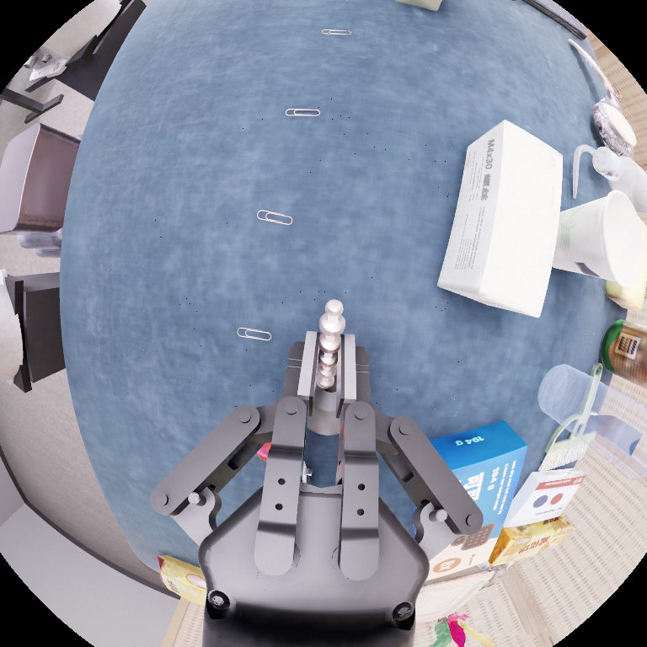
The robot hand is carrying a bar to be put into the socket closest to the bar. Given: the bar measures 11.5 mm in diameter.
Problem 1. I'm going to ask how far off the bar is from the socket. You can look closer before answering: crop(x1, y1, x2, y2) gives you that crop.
crop(270, 330, 370, 430)
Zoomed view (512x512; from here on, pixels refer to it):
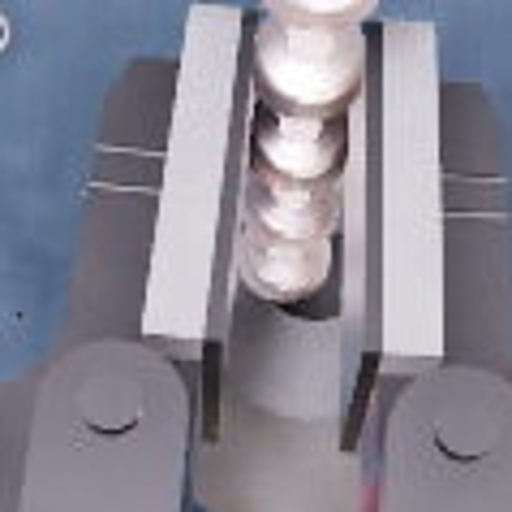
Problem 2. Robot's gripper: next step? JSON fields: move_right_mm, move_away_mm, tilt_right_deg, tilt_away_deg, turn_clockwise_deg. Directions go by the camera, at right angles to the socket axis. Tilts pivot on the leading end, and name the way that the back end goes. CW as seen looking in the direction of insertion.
{"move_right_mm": 4.2, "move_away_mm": 1.7, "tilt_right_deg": -1, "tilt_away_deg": 12, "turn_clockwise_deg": 0}
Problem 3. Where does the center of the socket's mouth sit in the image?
(314, 273)
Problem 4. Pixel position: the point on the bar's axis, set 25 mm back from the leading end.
(293, 175)
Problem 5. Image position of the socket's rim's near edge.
(309, 320)
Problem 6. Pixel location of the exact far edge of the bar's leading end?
(288, 220)
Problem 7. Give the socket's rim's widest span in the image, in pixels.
111
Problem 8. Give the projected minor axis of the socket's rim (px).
92
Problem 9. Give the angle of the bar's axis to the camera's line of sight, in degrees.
23
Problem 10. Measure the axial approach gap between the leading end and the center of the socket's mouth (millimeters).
4.2
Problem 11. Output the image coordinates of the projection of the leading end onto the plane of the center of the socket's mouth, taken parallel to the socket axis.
(281, 280)
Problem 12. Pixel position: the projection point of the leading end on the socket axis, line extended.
(317, 254)
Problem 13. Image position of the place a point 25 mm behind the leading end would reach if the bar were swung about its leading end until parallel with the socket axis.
(295, 137)
